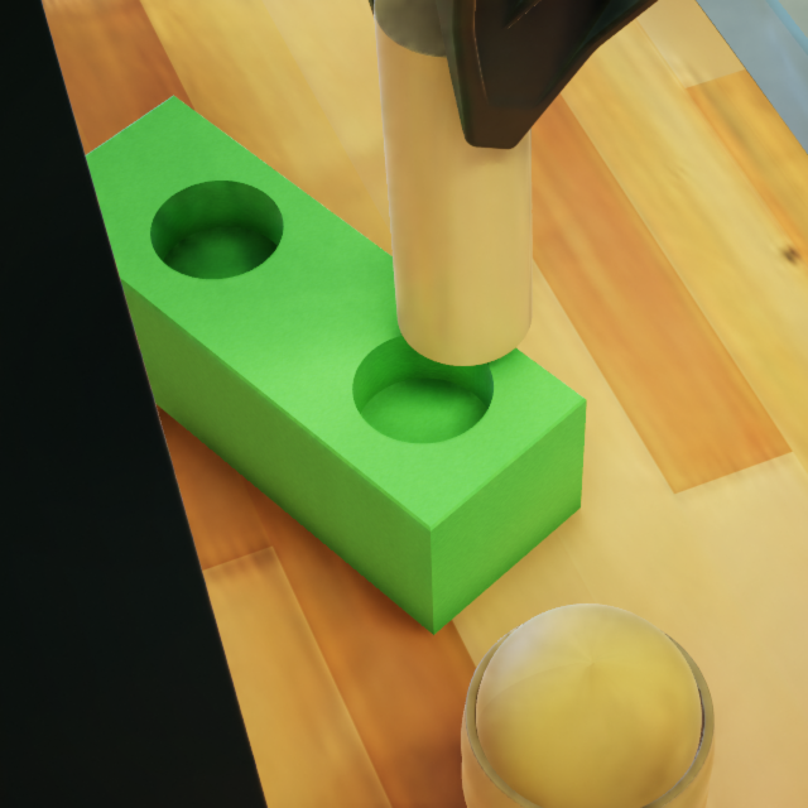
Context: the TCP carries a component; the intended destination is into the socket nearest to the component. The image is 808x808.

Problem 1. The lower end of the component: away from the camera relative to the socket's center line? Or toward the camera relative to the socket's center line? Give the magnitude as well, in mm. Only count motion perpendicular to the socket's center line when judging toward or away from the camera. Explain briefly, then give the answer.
Lower end at (464, 313), socket at (423, 387)
Gap along the axis ≈ 2.5 mm
Pushed straight in, it lands at (464, 320)
Its miss has a component of 65.2 px away from the camera
Scale that way ≈ 3.57 px/mm
Offset = 65.2 / 3.57 = 18.3 mm
Answer: 18.3 mm away
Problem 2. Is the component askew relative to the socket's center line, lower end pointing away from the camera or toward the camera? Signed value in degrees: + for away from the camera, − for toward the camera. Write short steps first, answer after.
Lower end at (464, 313)
50 mm back along its center line: (458, 153)
If it were straight, that would be at (463, 153)
The difference has a component of 0.4 px away from the camera
At about 3.58 px/mm, that's 0.4 / 3.58 = 0.1 mm
Its rear end leans asin(0.1 / 50) = 0° that way
Answer: 0
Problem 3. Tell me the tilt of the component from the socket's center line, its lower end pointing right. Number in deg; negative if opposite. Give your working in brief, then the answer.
Lower end at (464, 313)
50 mm back along its center line: (458, 153)
If it were straight, that would be at (463, 153)
The difference has a component of 4.8 px left
At about 4.97 px/mm, that's 4.8 / 4.97 = 1.0 mm
Its rear end leans asin(1.0 / 50) = 1° that way, so its lower end points right
Answer: 1
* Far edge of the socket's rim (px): (422, 332)
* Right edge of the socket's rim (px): (493, 385)
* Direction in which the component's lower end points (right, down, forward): [0.05, 0.62, 0.79]
